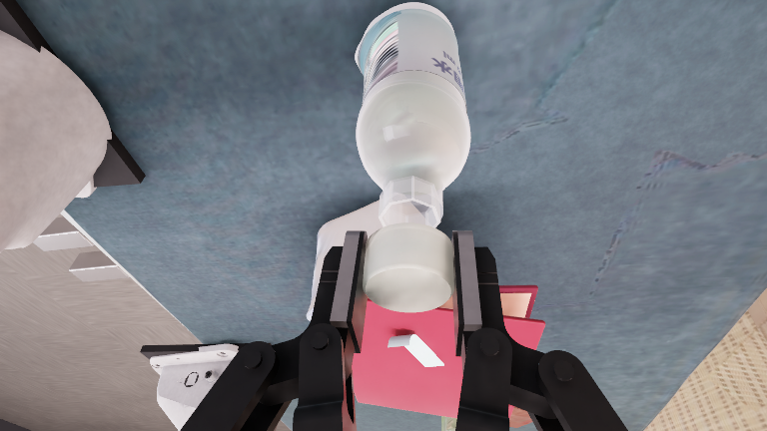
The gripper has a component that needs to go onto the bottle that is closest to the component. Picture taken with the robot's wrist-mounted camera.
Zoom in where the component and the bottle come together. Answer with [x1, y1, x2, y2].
[260, 50, 520, 310]
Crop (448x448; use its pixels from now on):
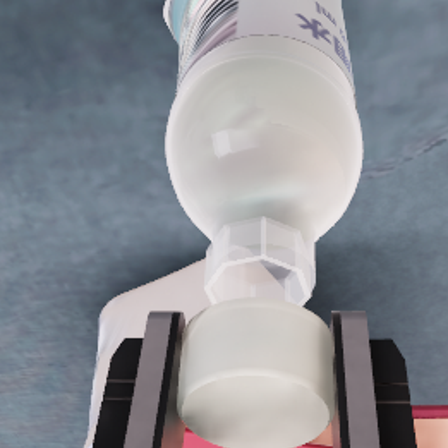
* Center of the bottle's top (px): [257, 292]
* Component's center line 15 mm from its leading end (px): [255, 407]
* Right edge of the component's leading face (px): [333, 347]
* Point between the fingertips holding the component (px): [256, 360]
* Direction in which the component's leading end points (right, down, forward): [0.06, -0.76, 0.65]
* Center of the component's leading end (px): [256, 345]
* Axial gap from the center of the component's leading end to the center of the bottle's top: 25.8 mm
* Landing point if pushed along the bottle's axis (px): [257, 257]

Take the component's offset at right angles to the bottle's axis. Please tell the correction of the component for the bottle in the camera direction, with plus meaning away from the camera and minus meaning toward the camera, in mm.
+12.3 mm

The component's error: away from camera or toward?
Toward the camera.
